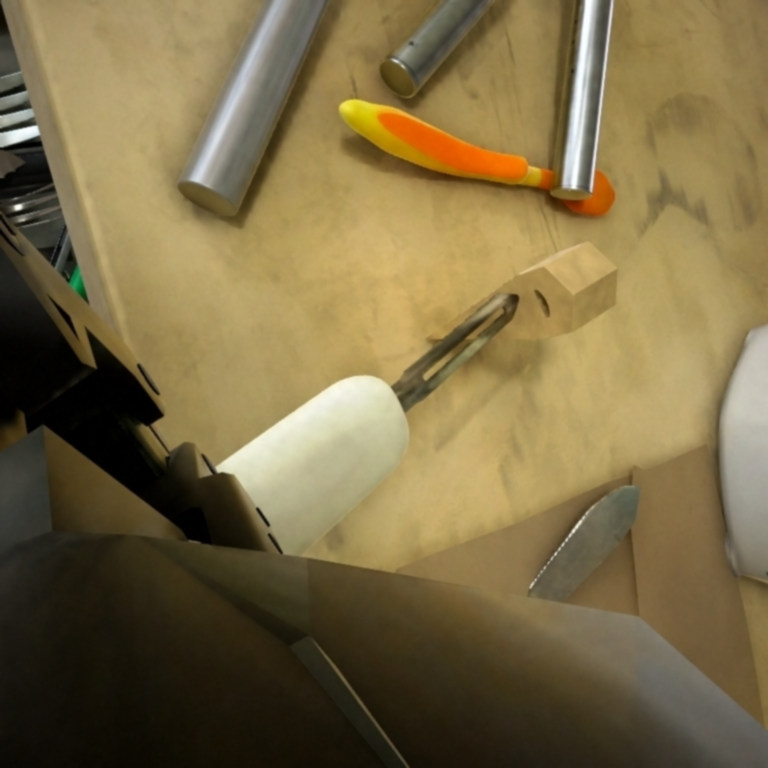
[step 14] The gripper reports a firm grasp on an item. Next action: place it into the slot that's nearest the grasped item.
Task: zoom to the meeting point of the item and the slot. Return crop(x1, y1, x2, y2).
crop(440, 200, 590, 350)
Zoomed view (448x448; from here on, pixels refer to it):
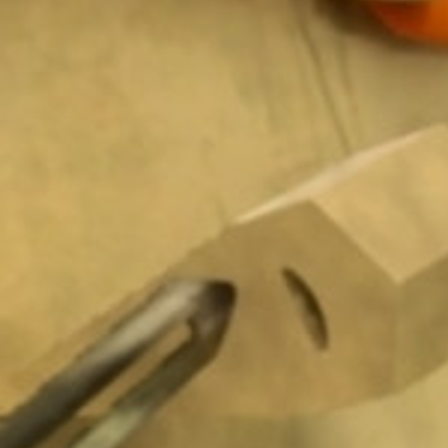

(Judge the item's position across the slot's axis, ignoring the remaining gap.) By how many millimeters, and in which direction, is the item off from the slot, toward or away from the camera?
1.2 mm away from the camera

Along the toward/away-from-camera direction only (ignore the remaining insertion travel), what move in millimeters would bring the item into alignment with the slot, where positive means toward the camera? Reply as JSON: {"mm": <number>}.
{"mm": 1.2}

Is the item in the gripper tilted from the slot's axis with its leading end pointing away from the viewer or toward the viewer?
Away

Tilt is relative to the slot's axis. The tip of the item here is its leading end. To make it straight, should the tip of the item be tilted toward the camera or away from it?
The tip should be tilted 6° toward the camera.
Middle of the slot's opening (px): (309, 309)
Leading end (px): (233, 288)
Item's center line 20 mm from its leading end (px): (132, 369)
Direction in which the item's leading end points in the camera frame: [0.63, -0.49, 0.60]
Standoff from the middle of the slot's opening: 6.9 mm
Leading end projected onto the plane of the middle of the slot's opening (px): (274, 264)
